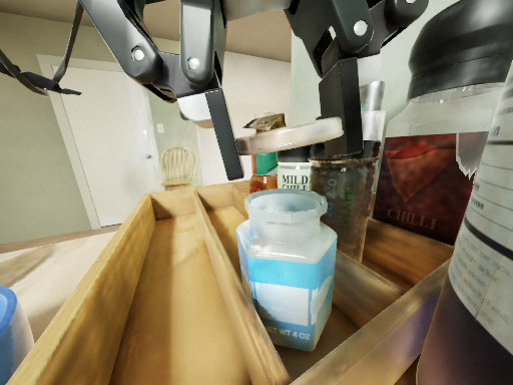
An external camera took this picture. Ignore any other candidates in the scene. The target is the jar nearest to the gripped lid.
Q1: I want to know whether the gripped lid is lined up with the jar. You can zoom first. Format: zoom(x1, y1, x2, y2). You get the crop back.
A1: zoom(230, 80, 390, 240)
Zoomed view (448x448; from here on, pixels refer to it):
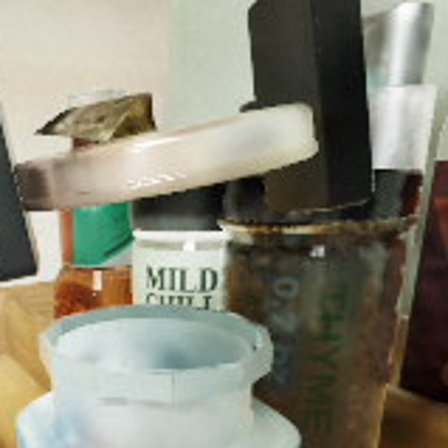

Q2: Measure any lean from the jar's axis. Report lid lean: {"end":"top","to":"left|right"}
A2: {"end":"top","to":"left"}

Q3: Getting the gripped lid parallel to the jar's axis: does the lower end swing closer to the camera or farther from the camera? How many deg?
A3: closer, 4.5 deg

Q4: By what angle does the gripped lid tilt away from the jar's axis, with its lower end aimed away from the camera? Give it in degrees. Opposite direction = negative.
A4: 4.5
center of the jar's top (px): [151, 331]
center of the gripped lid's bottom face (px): [154, 181]
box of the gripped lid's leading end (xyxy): [12, 150, 316, 213]
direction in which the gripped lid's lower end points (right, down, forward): [0.20, 0.93, 0.31]

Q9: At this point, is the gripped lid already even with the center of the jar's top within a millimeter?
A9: no
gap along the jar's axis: 27.4 mm
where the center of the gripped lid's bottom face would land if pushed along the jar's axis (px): [153, 331]
